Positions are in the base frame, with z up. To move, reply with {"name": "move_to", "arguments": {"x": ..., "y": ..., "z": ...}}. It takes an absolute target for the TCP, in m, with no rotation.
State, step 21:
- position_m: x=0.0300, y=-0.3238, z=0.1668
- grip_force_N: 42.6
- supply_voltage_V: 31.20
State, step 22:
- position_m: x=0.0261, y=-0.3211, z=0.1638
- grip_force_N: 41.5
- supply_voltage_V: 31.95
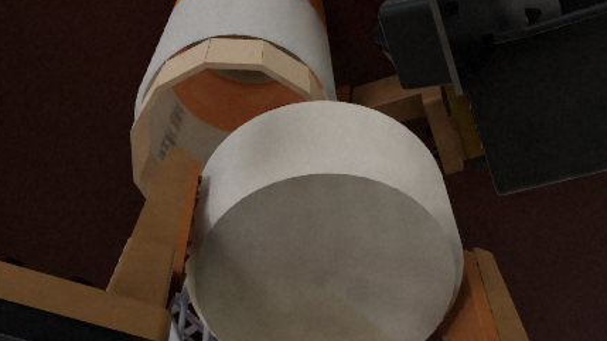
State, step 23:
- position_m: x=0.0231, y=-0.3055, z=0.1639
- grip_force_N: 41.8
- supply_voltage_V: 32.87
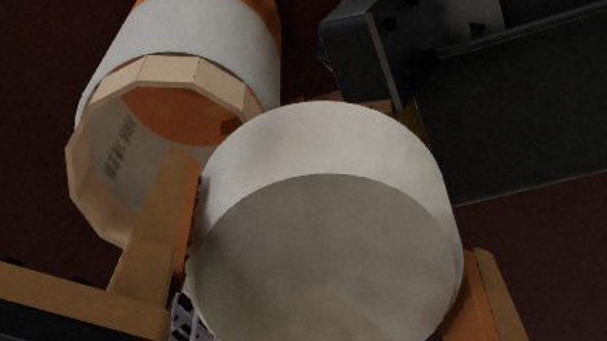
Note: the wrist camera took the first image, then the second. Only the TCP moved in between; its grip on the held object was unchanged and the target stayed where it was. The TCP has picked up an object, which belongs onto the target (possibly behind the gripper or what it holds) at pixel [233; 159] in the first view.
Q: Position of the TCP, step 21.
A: x=0.0300, y=-0.3238, z=0.1668
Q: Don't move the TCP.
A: {"name": "move_to", "arguments": {"x": 0.0231, "y": -0.3055, "z": 0.1639}}
